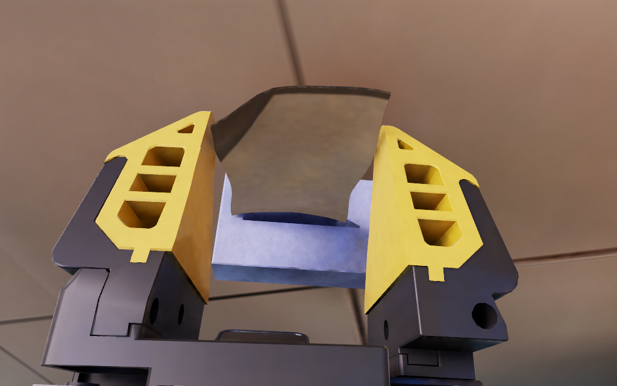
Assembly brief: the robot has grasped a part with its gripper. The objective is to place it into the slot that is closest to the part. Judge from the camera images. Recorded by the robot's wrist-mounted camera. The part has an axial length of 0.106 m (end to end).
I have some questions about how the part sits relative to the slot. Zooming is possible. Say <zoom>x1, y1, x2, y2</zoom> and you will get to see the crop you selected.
<zoom>120, 0, 500, 380</zoom>
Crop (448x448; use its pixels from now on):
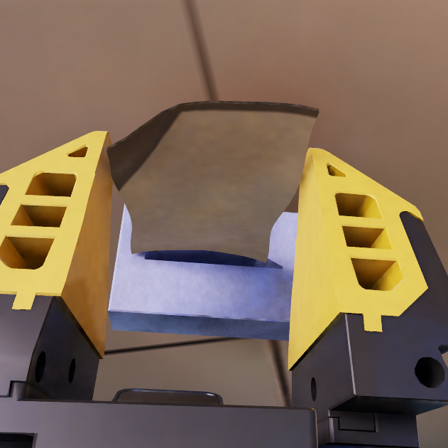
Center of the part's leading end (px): [199, 253]
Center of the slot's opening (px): [214, 257]
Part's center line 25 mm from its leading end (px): [202, 231]
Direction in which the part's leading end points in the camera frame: [-0.09, 0.39, 0.92]

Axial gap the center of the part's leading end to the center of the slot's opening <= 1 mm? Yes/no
Yes
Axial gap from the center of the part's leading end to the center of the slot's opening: 0 mm
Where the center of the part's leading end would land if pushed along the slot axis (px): [199, 254]

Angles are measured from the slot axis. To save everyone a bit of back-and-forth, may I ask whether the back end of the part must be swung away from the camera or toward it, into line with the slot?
Away

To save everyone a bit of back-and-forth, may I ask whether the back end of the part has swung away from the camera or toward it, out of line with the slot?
Toward
